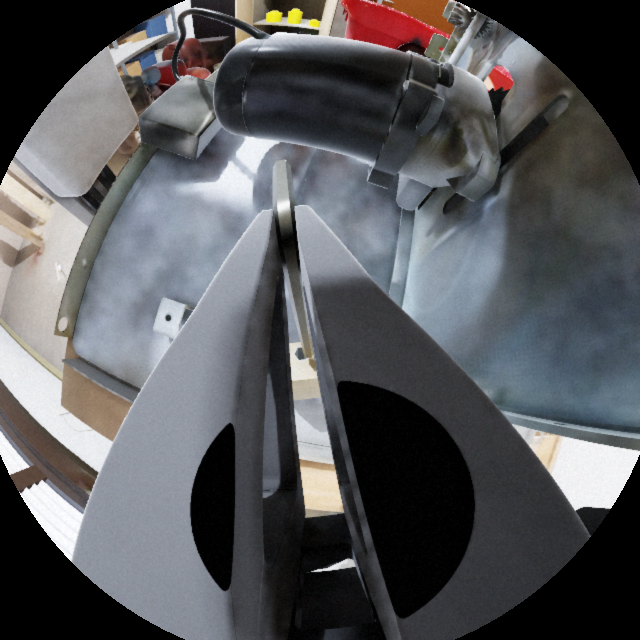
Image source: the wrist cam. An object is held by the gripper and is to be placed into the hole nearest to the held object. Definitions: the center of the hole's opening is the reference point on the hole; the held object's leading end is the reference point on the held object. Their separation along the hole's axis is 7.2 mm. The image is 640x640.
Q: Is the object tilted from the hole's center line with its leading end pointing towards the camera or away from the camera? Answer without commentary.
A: Away
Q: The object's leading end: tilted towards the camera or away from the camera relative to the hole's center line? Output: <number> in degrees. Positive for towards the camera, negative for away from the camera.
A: -3
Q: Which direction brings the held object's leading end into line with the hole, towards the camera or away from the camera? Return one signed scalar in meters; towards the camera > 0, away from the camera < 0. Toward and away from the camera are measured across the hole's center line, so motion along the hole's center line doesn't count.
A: -0.0031
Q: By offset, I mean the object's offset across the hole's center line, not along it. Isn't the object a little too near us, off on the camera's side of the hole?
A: Yes
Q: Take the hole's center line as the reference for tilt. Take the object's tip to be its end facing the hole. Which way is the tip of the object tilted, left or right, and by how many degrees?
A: Right, 5 degrees
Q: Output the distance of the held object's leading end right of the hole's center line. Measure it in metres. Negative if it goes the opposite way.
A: 0.0037
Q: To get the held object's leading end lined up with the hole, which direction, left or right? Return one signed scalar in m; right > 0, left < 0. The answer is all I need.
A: -0.0037
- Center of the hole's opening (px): (301, 353)
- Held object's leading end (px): (308, 353)
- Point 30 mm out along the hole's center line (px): (301, 325)
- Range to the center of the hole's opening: 12.9 cm
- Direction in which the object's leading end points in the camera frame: [0.02, 0.47, 0.88]
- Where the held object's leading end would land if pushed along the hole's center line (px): (308, 358)
